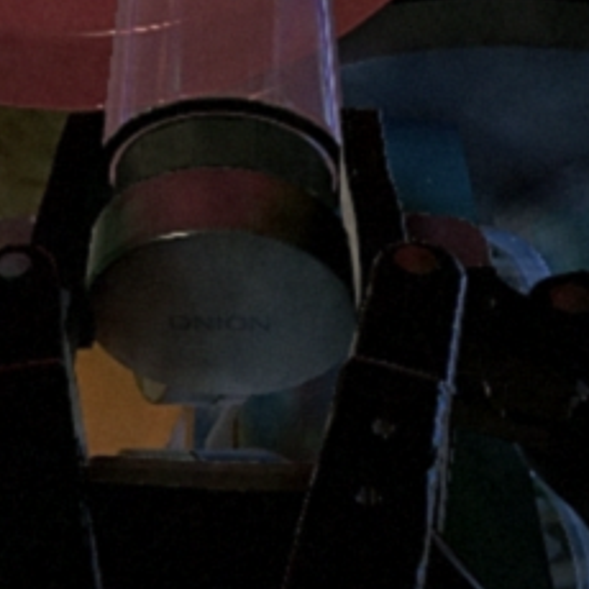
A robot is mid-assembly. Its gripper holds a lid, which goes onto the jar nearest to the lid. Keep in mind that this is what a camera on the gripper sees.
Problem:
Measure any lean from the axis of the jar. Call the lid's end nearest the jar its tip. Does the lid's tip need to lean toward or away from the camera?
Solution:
It needs to lean toward the camera.
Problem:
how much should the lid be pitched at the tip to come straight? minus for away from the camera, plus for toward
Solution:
+7.3°
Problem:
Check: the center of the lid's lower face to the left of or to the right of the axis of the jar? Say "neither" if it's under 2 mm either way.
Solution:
neither
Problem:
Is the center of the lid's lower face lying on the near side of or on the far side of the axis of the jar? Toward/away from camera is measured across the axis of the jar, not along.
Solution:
Far side
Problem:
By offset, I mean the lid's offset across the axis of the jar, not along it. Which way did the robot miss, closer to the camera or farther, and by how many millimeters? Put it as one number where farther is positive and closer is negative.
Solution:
+3 mm
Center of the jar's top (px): [220, 229]
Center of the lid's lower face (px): [219, 256]
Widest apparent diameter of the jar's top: 226 px
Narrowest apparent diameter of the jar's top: 123 px
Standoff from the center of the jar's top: 3 mm
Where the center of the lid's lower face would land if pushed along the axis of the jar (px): [219, 240]
